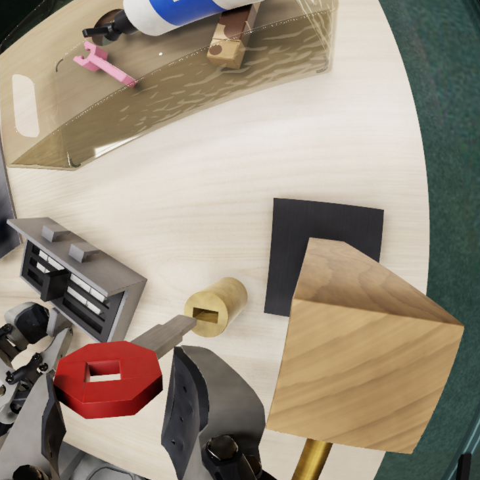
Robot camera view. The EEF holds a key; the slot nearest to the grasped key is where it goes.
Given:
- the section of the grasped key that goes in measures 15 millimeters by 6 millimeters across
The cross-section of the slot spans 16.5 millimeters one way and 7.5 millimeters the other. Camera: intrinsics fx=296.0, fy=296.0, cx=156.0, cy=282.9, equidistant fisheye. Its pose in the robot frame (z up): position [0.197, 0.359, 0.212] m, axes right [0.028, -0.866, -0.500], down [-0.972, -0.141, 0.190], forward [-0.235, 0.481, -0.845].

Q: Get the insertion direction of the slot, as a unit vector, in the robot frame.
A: [0.00, 0.00, -1.00]

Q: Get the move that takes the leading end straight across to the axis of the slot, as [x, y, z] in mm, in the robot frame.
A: [-3.0, -2.9, 0.0]

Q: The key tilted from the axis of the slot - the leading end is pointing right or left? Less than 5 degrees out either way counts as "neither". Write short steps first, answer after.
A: Leading end at [189, 317]
50 mm back along its center line: [131, 359]
If it were straight, that would be at [141, 352]
The difference has a component of 11.6 px left
At about 2.02 px/mm, that's 11.6 / 2.02 = 5.7 mm
Its rear end leans asin(5.7 / 50) = 7° that way, so its leading end points right
Answer: right

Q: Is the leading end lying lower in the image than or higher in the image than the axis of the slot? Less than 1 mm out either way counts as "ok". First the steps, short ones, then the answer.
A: Leading end at [189, 317], slot at [205, 315]
Gap along the axis ≈ 17.0 mm
Pushed straight in, it lands at [201, 309]
Its miss has a component of 4.8 px up in the image
Scale that way ≈ 1.56 px/mm
Offset = 4.8 / 1.56 = 3.1 mm
Answer: higher

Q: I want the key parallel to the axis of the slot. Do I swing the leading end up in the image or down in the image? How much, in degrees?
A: 6 degrees down

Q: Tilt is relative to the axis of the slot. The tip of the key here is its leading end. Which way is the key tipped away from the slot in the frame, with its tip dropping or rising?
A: rising

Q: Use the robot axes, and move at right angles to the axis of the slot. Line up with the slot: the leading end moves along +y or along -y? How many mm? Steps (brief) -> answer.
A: Move right ≈ 2.8 mm, along [0.03, -1.00, 0.00]
Move down in the image ≈ 3.1 mm, along [-1.00, -0.03, 0.00]
y: 2.8 × -1.0 + 3.1 × -0.03 = -2.9 mm
Answer: 2.9 mm -y

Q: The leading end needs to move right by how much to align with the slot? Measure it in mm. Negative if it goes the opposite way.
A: 2.8

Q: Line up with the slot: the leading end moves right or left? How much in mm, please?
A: 2.8 mm right
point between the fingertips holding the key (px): [107, 373]
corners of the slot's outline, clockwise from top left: [193, 307], [218, 311], [217, 323], [192, 318]
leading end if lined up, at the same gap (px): [194, 323]
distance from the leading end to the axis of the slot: 4.2 mm
